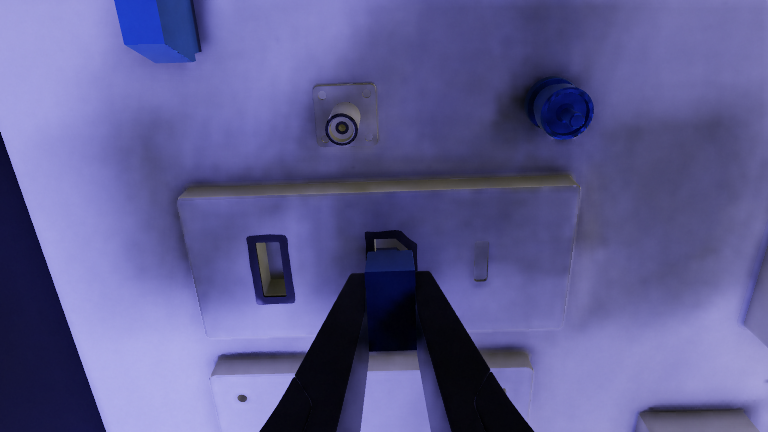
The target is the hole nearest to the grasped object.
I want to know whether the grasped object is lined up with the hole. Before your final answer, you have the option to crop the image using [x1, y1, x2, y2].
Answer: [290, 180, 460, 350]
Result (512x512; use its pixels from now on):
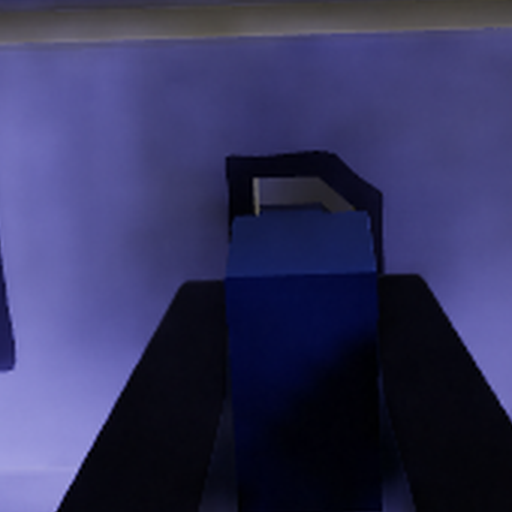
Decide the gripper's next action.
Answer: Swing the grasped object's tail end 11 deg away from the camera, pivoting on its leading end. Move the grasped object 1 mm away from the camera. Then slide it straight in.
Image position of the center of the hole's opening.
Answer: [306, 258]
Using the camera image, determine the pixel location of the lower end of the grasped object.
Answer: [304, 283]
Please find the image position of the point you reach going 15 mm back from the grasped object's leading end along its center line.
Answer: [304, 342]
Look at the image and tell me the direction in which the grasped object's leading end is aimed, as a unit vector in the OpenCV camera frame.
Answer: [0.01, -0.23, 0.97]
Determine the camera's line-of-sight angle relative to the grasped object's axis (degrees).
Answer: 20
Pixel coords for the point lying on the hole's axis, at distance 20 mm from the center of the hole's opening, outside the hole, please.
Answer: [308, 369]
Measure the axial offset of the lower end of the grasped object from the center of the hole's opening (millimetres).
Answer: 6
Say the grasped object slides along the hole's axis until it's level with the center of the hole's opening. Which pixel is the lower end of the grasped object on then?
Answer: [303, 251]
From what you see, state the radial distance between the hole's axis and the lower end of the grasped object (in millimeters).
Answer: 1
